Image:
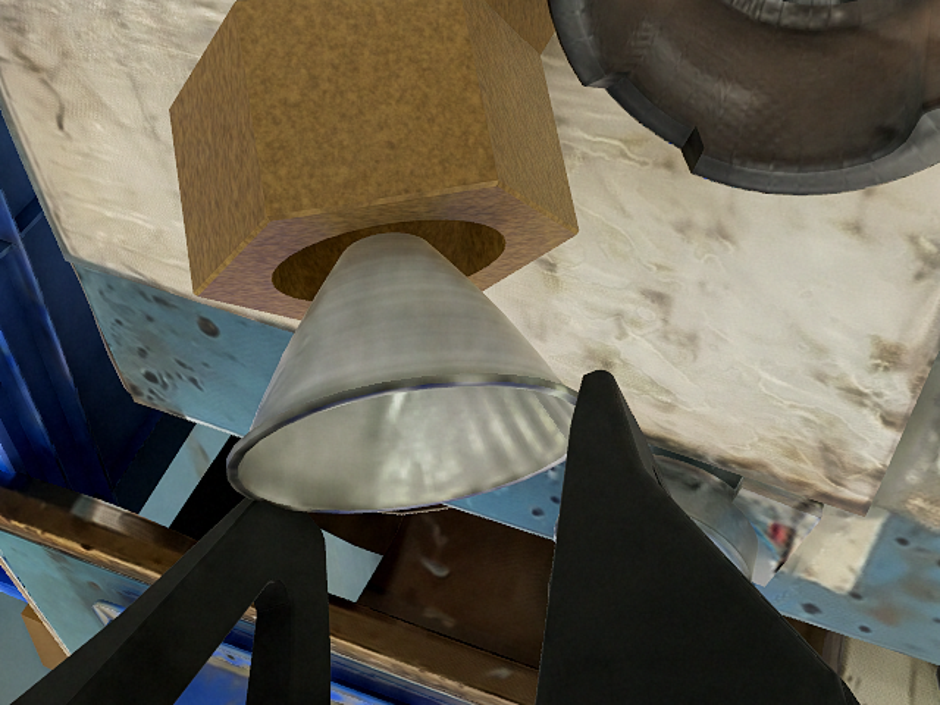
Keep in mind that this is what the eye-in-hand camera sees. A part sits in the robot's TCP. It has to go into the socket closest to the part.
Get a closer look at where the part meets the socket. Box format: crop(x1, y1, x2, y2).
crop(110, 60, 670, 620)
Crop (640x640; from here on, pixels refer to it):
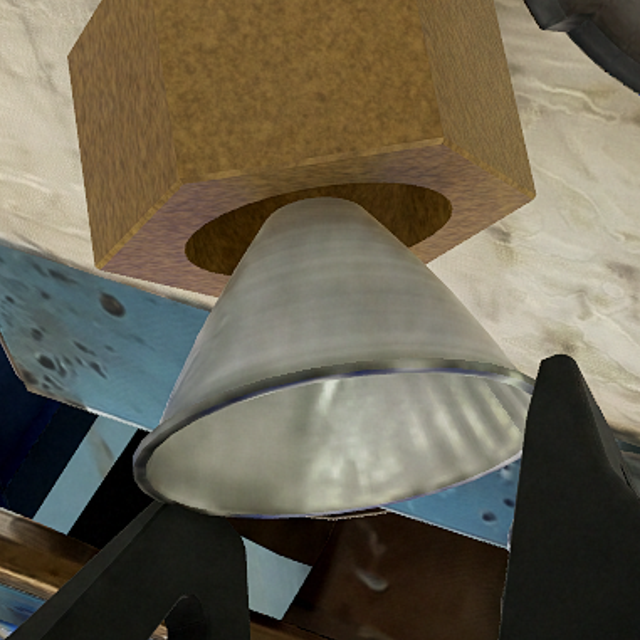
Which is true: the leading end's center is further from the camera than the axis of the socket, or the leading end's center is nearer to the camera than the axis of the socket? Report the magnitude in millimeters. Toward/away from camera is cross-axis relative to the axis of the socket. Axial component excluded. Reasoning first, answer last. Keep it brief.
Leading end at [315, 225], socket at [320, 234]
Gap along the axis ≈ 2.3 mm
Pushed straight in, it lands at [313, 209]
Its miss has a component of 26.1 px nearer to the camera
Scale that way ≈ 2.42 px/mm
Offset = 26.1 / 2.42 = 10.8 mm
Answer: nearer, 10.8 mm
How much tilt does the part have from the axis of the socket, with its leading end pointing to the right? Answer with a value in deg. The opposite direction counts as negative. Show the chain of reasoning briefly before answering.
Leading end at [315, 225]
30 mm back along its center line: [348, 445]
If it were straight, that would be at [356, 455]
The difference has a component of 6.5 px to the left
At about 8.36 px/mm, that's 6.5 / 8.36 = 0.8 mm
Its tail end leans asin(0.8 / 30) = 2° that way, so its leading end points to the right
Answer: 2
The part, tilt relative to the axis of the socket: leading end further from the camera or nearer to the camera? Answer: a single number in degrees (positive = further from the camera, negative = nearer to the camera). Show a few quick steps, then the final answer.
If it were straight, the part would be seen about 71° from end-on
It's seen about 60° from end-on
Its tail end leans 71 - 60 = 11° nearer to the camera, so its leading end points further from the camera
Answer: 11
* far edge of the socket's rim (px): [326, 271]
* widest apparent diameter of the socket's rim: 271 px
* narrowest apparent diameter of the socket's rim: 85 px
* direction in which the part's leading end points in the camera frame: [-0.16, -0.90, 0.41]
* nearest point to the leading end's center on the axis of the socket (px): [323, 250]
